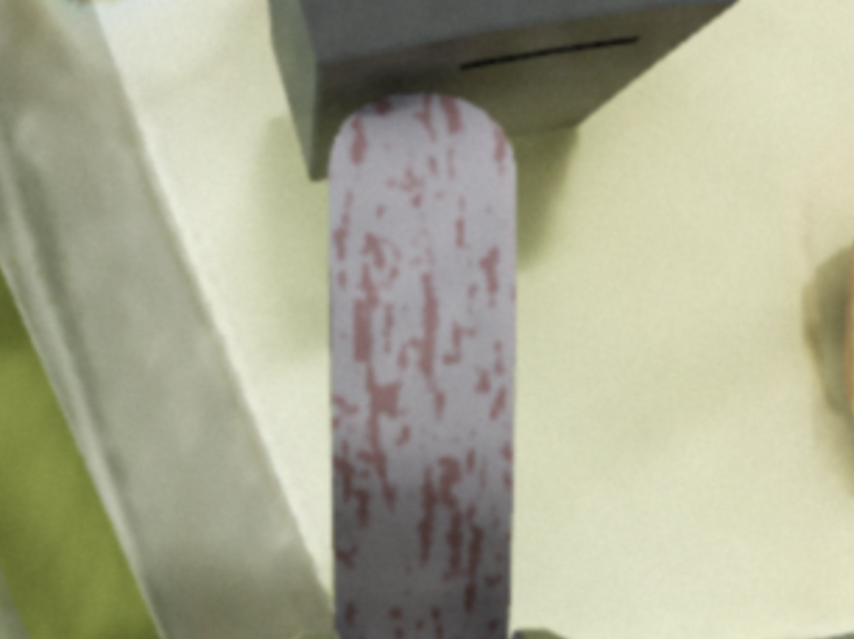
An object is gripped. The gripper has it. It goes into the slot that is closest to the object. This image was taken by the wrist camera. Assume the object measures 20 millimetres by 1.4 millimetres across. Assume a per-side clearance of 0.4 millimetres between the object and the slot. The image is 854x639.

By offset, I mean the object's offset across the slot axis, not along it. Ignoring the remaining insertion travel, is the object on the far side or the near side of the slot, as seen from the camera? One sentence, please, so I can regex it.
It is on the near side.
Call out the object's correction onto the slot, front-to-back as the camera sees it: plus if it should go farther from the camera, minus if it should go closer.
+4 mm
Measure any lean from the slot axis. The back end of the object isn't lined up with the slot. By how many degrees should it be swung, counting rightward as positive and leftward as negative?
+14°
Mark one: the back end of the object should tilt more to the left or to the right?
right
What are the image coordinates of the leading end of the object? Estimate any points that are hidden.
(422, 94)
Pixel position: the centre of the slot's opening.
(551, 51)
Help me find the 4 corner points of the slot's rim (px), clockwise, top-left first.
(461, 64), (641, 36), (634, 42), (458, 70)
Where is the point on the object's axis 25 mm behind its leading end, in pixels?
(424, 322)
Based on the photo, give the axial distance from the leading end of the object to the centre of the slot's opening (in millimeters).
2
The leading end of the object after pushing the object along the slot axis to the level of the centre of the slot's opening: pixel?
(417, 75)
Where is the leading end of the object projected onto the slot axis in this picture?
(556, 69)
